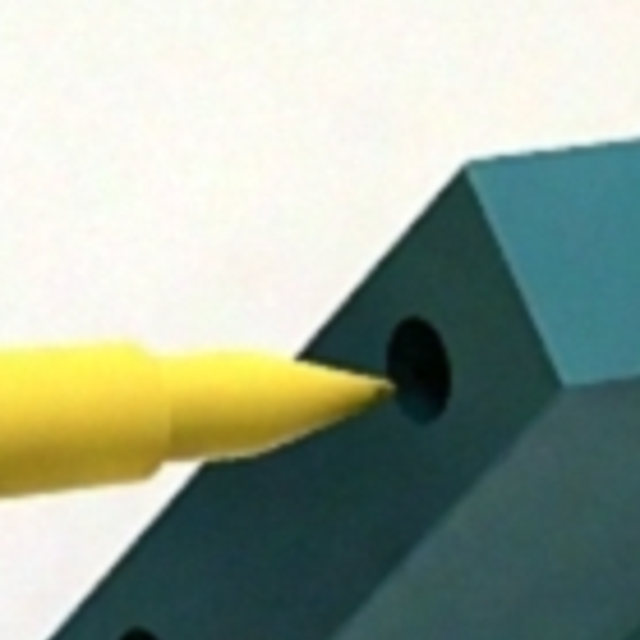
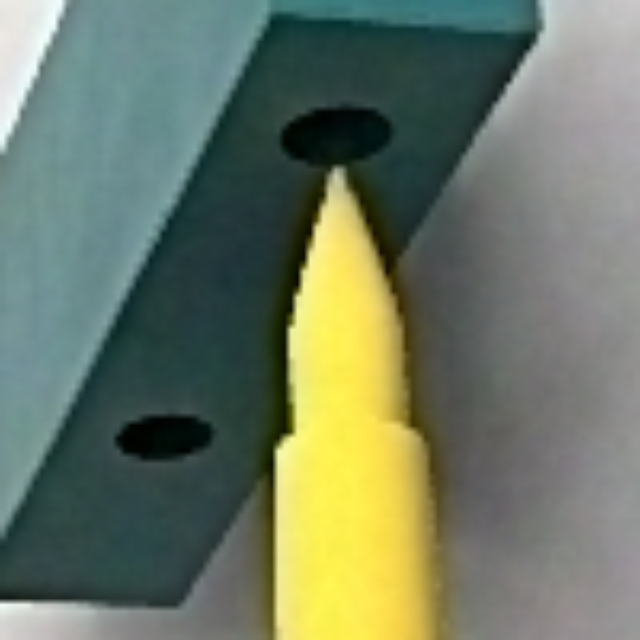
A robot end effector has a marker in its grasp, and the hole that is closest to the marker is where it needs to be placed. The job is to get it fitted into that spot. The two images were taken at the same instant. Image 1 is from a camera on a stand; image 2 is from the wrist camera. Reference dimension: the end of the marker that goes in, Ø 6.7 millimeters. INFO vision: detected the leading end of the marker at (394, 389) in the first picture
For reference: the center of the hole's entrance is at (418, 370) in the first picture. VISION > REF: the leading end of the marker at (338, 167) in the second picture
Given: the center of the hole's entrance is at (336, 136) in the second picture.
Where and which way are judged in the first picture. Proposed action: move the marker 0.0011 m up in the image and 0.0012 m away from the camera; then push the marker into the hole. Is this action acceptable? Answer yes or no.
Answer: No. That move goes the wrong way. Tilt the marker's tail end 3° down in the image, pivoting on its leading end. Shift the marker 0.0011 m up in the image and 0.0012 m towards the camera. Then push it straight in.
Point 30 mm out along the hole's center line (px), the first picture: (68, 421)
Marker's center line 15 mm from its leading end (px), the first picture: (217, 405)
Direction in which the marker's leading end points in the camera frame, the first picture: [0.83, -0.09, 0.55]
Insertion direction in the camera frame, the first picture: [0.81, -0.14, 0.57]
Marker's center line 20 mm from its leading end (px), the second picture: (350, 425)
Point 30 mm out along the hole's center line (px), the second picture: (379, 532)
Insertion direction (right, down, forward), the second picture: [-0.06, -0.89, 0.46]
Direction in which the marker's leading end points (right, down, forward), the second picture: [-0.01, -0.88, 0.47]
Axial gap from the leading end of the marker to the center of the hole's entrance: 0.0015 m
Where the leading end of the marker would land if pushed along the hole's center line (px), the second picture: (336, 148)
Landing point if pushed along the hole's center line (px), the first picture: (411, 387)
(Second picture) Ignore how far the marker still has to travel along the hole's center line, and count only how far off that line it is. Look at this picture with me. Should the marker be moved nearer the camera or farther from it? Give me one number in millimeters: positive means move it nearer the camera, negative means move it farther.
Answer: +1.6 mm
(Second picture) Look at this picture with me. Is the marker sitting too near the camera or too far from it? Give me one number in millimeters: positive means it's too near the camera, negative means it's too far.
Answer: -1.6 mm
